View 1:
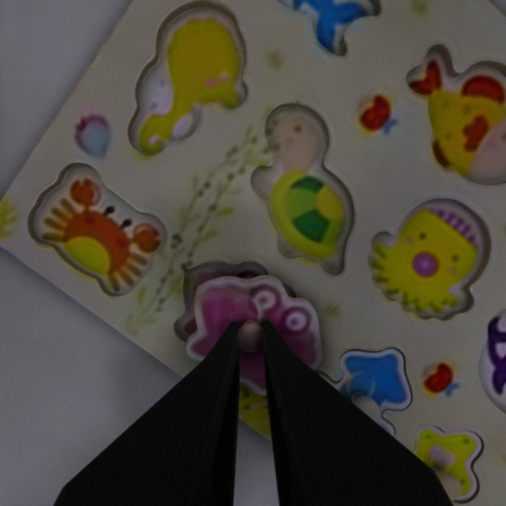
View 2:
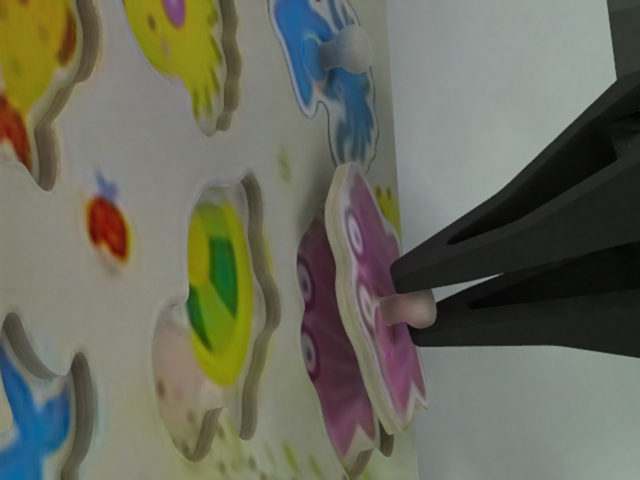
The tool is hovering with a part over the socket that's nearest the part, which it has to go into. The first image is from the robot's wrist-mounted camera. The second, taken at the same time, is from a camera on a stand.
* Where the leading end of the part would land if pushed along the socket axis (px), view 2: (340, 307)
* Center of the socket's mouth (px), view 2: (344, 341)
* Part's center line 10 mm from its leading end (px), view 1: (256, 342)
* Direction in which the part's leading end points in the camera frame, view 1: [-0.04, -0.19, 0.98]
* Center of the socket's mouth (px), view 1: (240, 316)
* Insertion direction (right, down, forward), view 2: [-0.91, 0.20, 0.35]
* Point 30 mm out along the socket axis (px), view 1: (237, 344)

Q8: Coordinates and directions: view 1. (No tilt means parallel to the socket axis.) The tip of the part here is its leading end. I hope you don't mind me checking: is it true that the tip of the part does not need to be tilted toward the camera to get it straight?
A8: Yes

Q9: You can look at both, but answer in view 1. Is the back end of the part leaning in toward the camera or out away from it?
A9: away
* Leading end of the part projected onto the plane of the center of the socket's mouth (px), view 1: (254, 324)
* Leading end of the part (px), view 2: (369, 301)
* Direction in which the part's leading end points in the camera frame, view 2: [-0.93, 0.25, 0.27]

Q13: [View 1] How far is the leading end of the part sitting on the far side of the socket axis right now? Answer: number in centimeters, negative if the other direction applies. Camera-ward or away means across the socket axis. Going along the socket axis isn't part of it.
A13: +0.43

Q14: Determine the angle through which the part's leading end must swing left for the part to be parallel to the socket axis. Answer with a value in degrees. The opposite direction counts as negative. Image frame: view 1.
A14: -1
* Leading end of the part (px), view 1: (255, 330)
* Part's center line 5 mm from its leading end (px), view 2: (389, 296)
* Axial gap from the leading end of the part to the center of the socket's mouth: 0.74 cm

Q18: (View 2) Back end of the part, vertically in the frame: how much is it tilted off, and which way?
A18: 3°, up

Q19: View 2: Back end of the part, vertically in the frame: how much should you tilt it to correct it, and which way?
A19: 3°, down
